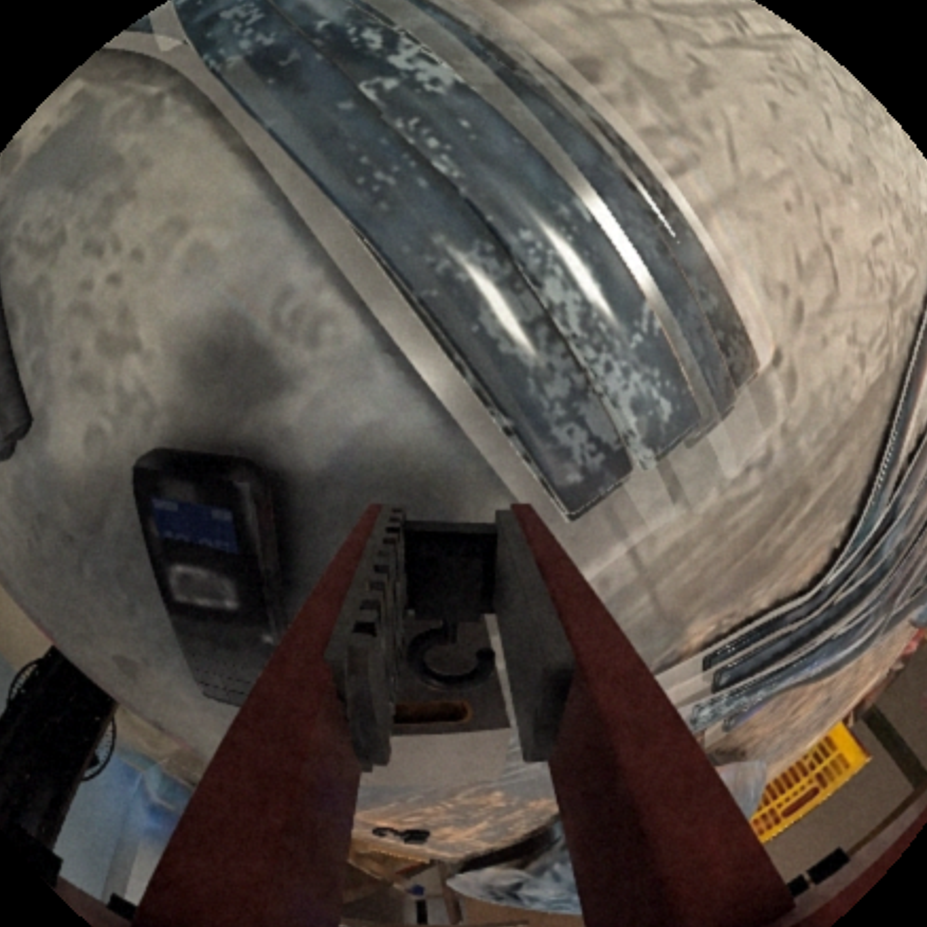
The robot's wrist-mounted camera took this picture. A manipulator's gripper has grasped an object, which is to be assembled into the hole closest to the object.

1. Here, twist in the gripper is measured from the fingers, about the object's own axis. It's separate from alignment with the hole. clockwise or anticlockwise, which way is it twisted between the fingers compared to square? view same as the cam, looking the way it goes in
clockwise
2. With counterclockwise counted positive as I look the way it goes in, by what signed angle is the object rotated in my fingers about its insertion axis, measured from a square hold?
-6°
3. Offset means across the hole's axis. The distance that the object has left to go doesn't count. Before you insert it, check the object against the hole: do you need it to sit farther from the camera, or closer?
Farther
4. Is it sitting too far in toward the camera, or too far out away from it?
Too far in toward the camera
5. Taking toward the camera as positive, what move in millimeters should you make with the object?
-4.6 mm
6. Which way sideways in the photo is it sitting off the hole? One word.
right
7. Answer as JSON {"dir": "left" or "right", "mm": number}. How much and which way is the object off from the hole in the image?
{"dir": "right", "mm": 6.2}
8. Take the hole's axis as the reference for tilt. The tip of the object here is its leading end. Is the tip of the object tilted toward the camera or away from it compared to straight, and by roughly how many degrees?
Toward the camera, 2°
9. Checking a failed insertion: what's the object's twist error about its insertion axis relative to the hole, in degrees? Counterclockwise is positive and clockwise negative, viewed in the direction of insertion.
-9°
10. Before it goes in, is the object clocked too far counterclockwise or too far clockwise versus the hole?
clockwise
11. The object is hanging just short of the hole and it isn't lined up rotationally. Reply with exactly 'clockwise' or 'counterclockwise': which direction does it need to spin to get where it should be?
counterclockwise
